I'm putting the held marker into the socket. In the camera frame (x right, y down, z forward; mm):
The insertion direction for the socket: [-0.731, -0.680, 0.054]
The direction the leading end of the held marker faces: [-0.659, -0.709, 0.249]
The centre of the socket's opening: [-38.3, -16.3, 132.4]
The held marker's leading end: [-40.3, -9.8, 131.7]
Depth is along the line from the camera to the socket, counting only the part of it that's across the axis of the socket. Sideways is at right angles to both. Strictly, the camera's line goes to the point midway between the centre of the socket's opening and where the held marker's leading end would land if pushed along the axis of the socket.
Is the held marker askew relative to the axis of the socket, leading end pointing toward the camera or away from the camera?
Away

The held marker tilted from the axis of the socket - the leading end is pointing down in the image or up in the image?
Up

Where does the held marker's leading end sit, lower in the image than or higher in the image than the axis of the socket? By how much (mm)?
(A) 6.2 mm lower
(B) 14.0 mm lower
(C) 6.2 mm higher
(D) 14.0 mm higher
A
